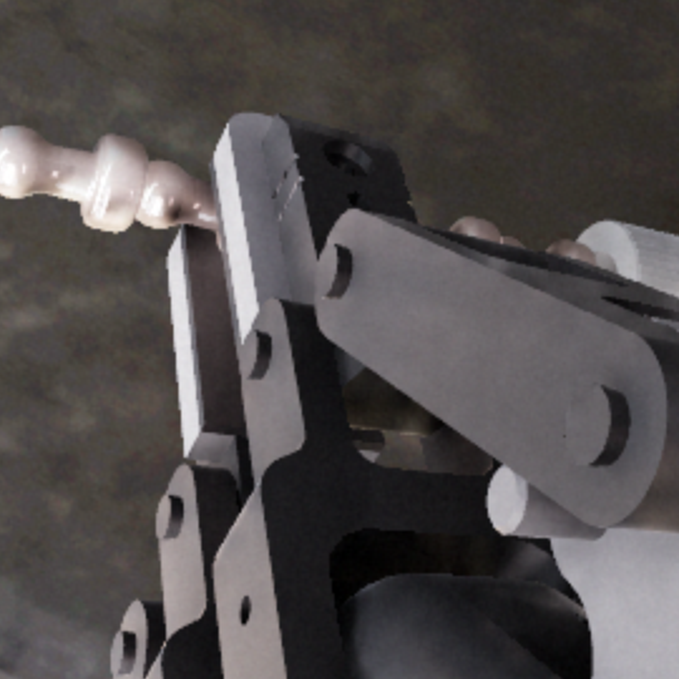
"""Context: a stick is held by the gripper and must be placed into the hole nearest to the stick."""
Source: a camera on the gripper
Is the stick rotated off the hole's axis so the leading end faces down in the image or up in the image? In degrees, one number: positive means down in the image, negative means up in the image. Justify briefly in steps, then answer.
Leading end at [580, 282]
50 mm back along its center line: [259, 210]
If it were straight, that would be at [259, 216]
The difference has a component of 5.7 px up in the image
At about 7.7 px/mm, that's 5.7 / 7.7 = 0.7 mm
Its tail end leans asin(0.7 / 50) = 1° that way, so its leading end points down in the image
So: 1

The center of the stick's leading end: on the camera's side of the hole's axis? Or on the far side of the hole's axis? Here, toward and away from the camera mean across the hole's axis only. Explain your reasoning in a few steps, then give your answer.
Leading end at [580, 282], hole at [594, 290]
Gap along the axis ≈ 1.8 mm
Pushed straight in, it lands at [590, 284]
Its miss has a component of 5.3 px away from the camera
Scale that way ≈ 3.52 px/mm
Offset = 5.3 / 3.52 = 1.5 mm
So: far side

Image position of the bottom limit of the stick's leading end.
[572, 319]

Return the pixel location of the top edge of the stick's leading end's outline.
[588, 244]

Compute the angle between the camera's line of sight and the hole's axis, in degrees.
57 deg

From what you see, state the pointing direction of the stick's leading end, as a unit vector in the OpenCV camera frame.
[0.80, 0.17, 0.57]

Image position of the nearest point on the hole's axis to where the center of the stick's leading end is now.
[585, 288]
